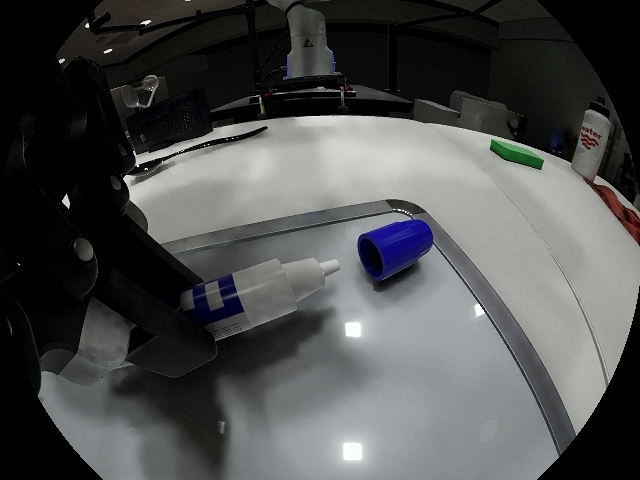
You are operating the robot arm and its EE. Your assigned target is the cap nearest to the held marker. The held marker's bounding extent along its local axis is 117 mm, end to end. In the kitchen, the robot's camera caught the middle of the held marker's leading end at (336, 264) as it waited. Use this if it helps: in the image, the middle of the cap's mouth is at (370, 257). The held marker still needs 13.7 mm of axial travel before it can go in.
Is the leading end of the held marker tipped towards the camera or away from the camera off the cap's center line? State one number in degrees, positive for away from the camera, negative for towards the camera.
4
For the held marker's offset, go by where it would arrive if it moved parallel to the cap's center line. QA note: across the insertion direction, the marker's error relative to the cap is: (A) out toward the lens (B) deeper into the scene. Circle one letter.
A
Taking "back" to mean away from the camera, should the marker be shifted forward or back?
back
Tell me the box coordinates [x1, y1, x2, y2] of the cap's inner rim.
[359, 238, 382, 276]
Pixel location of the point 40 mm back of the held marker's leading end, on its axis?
(220, 307)
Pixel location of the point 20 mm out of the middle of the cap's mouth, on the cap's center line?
(320, 278)
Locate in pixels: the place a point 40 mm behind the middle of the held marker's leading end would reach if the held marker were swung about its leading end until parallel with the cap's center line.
(222, 306)
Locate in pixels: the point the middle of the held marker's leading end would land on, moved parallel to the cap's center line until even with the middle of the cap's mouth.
(370, 251)
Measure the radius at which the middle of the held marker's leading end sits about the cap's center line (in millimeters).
3.1 mm
